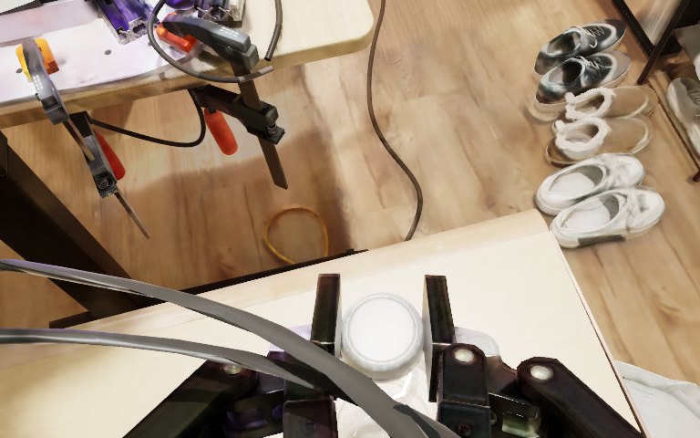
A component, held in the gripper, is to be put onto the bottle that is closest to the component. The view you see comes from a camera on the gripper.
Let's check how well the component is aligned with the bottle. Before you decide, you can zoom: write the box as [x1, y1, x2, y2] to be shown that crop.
[290, 238, 490, 438]
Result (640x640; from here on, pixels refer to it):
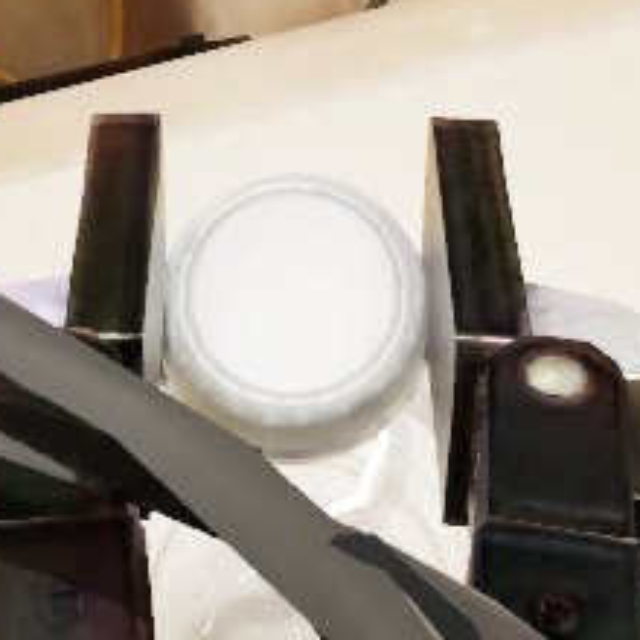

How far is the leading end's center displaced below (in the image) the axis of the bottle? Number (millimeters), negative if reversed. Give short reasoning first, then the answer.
Leading end at x=291, y=323, bottle at x=296, y=433
Gap along the axis ≈ 64.2 mm
Pushed straight on, it lands at x=292, y=463
Its miss has a component of 29.8 px down in the image
Scale that way ≈ 7.5 px/mm
Offset = 29.8 / 7.5 = 4.0 mm
Answer: 4.0

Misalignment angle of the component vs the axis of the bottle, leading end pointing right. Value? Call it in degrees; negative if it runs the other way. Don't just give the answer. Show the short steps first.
Leading end at x=291, y=323
10 mm back along its center line: x=292, y=296
If it were straight, that would be at x=290, y=294
The difference has a component of 1.6 px right
At about 9.95 px/mm, that's 1.6 / 9.95 = 0.2 mm
Its back end leans asin(0.2 / 10) = 1° that way, so its leading end points left
Answer: -1

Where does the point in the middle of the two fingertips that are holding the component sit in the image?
x=291, y=193

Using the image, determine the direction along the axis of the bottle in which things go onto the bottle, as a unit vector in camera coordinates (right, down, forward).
[0.05, 0.47, 0.88]

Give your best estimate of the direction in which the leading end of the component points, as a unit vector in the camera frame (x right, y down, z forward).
[0.03, 0.45, 0.89]

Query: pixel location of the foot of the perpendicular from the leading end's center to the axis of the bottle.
x=295, y=286
